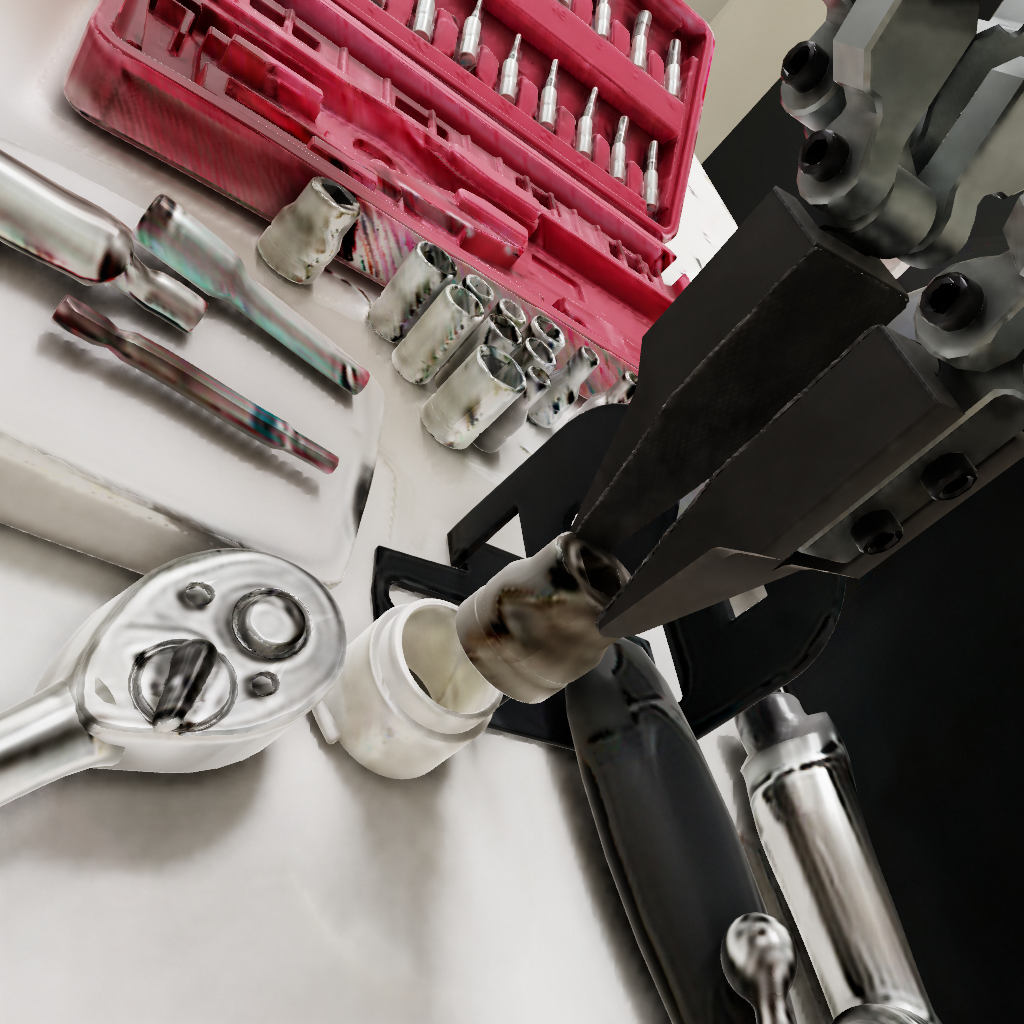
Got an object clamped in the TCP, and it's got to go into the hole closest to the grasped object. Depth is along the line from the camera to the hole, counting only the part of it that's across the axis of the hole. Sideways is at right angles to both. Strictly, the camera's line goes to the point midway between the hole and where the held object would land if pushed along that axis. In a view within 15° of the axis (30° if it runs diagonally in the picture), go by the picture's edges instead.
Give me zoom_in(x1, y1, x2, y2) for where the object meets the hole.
zoom_in(280, 510, 650, 880)
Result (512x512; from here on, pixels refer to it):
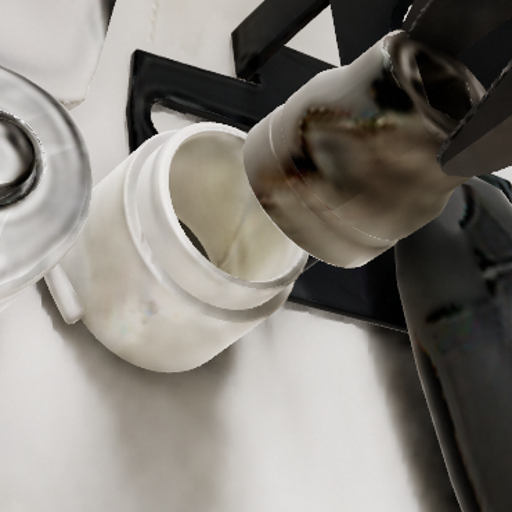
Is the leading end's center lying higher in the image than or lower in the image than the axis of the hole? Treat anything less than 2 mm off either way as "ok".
lower
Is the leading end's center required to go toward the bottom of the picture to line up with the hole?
no
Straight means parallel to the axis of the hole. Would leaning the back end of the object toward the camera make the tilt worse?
No
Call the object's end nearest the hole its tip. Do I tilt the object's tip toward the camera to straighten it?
No.
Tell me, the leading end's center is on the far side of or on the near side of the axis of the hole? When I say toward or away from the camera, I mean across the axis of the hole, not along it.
near side
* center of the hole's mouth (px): (239, 204)
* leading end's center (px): (308, 196)
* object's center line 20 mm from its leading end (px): (423, 103)
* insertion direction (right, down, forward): [-0.61, 0.59, 0.53]
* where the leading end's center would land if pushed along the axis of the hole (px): (255, 240)
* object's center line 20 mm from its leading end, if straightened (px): (419, 104)
